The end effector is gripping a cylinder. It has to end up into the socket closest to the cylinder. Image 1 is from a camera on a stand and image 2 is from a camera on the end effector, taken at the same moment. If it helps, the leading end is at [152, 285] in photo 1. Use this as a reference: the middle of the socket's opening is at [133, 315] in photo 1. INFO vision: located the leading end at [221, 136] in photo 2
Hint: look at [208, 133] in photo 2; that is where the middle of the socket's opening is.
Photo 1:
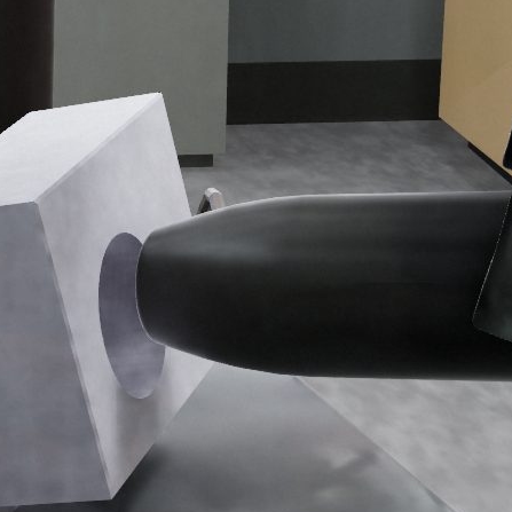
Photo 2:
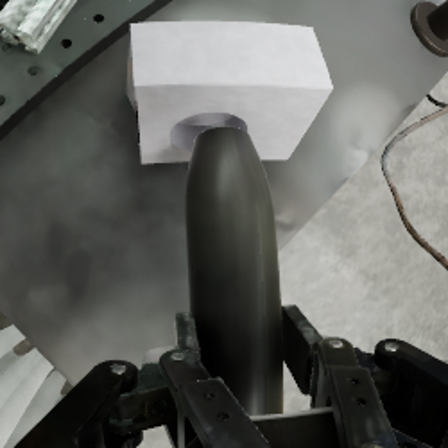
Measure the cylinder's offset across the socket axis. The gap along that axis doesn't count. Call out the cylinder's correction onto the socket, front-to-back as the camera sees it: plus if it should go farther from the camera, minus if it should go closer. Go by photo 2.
+4 mm

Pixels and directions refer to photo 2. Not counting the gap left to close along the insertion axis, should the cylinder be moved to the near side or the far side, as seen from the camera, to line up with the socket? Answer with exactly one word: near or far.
far

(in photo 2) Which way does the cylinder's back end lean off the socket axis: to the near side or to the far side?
Far side

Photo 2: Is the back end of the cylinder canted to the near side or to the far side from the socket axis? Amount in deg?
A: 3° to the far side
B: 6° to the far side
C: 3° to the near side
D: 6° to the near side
B

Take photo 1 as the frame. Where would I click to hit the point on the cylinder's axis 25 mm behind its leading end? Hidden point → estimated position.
[259, 286]

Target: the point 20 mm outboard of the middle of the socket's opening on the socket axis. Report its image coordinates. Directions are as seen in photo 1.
[216, 306]

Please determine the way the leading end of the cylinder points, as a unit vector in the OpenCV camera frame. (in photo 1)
[-0.92, 0.00, 0.38]

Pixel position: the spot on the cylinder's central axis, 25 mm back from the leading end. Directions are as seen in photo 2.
[227, 188]

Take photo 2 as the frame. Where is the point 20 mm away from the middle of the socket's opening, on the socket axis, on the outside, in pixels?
[213, 172]

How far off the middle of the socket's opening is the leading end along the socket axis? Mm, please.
4 mm

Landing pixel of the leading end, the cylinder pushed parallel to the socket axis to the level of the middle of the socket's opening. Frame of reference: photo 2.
[220, 128]

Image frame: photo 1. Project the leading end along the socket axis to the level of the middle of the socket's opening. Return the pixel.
[136, 287]
